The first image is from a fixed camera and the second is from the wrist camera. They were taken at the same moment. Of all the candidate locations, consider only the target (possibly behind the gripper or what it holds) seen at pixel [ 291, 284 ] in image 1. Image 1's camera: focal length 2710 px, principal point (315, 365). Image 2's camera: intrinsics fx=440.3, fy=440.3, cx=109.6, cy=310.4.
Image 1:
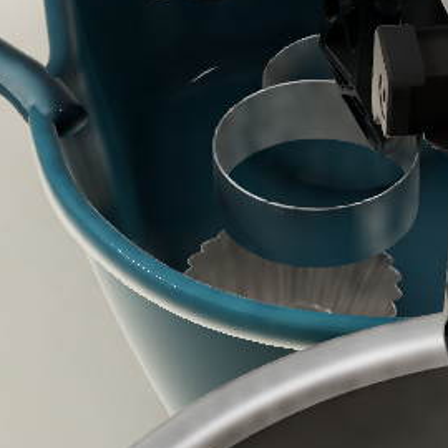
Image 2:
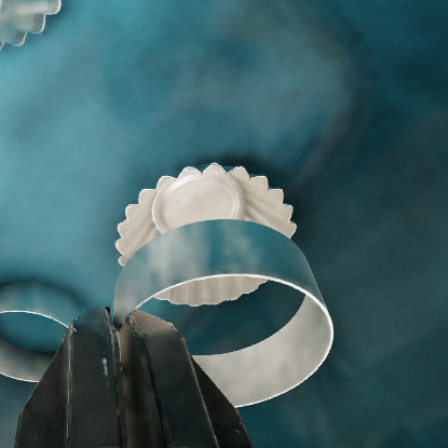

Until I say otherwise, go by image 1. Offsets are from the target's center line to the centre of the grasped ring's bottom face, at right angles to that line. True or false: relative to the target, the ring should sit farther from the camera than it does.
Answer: True
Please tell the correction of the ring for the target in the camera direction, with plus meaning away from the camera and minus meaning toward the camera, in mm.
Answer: +4 mm
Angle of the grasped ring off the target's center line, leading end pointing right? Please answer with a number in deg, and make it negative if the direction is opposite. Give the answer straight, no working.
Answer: +1
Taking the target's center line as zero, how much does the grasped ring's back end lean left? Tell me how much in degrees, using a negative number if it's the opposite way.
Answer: +1
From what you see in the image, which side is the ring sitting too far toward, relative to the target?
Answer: The right
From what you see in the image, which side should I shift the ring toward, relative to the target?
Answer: The left
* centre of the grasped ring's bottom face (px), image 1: (316, 201)
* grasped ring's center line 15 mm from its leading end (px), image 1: (316, 150)
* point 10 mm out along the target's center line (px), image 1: (291, 253)
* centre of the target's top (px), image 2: (203, 246)
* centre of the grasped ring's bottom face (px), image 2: (209, 298)
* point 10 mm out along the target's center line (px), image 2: (206, 268)
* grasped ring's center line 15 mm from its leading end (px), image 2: (217, 345)
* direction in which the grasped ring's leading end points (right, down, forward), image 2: [0.04, -0.73, 0.69]
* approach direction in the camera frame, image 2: [0.06, -0.73, 0.68]
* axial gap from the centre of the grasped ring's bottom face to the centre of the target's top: 30 mm
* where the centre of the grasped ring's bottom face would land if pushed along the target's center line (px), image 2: (199, 227)
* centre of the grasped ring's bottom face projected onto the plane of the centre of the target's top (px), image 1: (315, 297)
